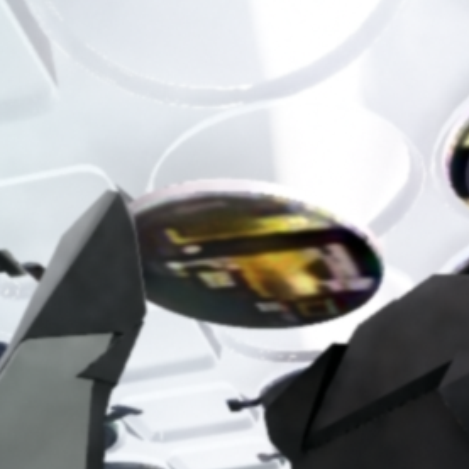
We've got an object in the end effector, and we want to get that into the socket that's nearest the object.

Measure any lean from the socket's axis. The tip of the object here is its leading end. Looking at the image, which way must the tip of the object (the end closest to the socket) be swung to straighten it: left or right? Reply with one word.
left
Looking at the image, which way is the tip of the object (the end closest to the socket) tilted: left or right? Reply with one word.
right
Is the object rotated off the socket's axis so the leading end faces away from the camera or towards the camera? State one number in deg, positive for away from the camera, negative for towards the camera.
-1.4
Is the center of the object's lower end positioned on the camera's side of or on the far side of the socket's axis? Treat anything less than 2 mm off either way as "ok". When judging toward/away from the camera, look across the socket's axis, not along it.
ok
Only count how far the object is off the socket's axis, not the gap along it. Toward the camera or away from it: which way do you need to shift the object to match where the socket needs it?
Away
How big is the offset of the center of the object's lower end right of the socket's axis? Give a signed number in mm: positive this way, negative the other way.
-8
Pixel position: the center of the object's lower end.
(245, 255)
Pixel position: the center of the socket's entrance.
(284, 199)
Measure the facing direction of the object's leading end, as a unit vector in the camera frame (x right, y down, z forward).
[0.08, -0.76, 0.65]
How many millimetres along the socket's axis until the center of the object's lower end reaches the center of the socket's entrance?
11 mm
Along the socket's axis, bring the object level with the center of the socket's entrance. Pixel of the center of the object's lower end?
(240, 200)
